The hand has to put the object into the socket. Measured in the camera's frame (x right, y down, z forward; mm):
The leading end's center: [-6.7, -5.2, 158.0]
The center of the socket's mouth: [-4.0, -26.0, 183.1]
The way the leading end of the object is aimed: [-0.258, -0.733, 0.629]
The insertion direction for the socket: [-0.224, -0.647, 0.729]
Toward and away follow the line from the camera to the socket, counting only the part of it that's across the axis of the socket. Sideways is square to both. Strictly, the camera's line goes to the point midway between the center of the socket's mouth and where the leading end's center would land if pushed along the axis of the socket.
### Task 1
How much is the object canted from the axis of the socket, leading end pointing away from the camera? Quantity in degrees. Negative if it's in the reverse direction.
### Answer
-8

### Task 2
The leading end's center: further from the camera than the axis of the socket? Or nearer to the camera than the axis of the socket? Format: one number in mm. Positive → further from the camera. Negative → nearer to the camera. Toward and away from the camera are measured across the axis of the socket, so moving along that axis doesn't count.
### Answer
-3.5

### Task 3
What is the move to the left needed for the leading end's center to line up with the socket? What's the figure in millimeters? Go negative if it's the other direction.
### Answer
-9.3
